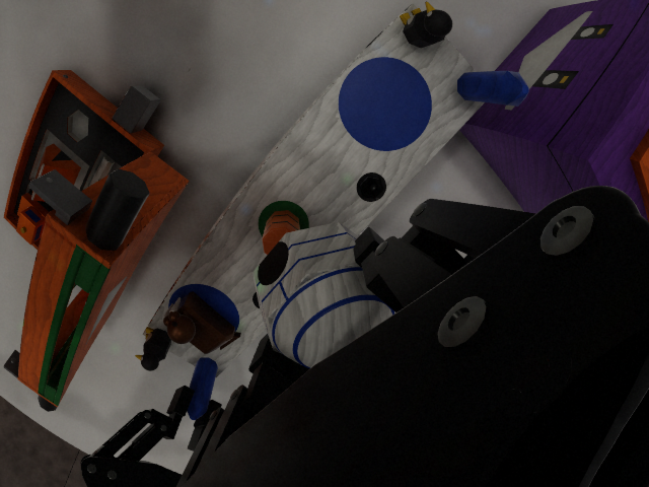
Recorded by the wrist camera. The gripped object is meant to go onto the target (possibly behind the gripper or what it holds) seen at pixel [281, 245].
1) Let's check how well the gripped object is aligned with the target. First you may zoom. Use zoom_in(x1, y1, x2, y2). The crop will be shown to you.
zoom_in(190, 190, 390, 390)
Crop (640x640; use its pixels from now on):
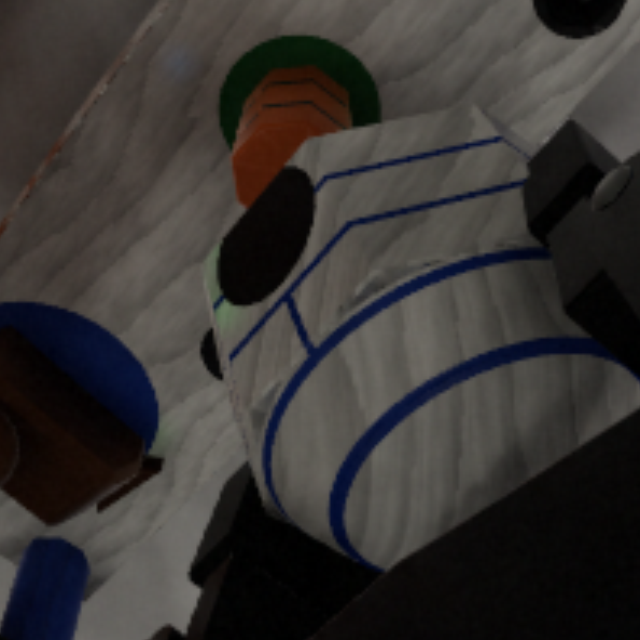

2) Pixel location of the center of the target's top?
[291, 176]

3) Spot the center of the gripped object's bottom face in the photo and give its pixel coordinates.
[397, 279]

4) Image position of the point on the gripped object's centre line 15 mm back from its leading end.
[452, 383]

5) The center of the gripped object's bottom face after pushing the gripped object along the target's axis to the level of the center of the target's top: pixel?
[388, 148]

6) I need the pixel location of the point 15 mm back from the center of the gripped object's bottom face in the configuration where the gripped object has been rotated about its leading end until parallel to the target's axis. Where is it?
[403, 368]

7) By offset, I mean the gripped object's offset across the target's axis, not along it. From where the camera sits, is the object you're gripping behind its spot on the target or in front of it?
In front

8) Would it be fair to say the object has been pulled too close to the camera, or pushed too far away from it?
pulled

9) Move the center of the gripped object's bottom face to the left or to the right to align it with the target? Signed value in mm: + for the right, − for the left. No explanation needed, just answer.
-12.3

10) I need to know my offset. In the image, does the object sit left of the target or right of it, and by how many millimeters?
Right of it, 12.3 mm

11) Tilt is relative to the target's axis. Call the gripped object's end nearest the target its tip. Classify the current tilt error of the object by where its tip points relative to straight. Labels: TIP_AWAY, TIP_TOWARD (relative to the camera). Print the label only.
TIP_TOWARD

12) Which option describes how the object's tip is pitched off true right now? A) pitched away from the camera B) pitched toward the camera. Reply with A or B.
B

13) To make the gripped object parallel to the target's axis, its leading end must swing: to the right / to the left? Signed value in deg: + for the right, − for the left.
18

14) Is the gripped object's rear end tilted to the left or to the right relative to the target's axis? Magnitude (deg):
18 deg right

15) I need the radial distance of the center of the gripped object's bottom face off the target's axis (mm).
13.1
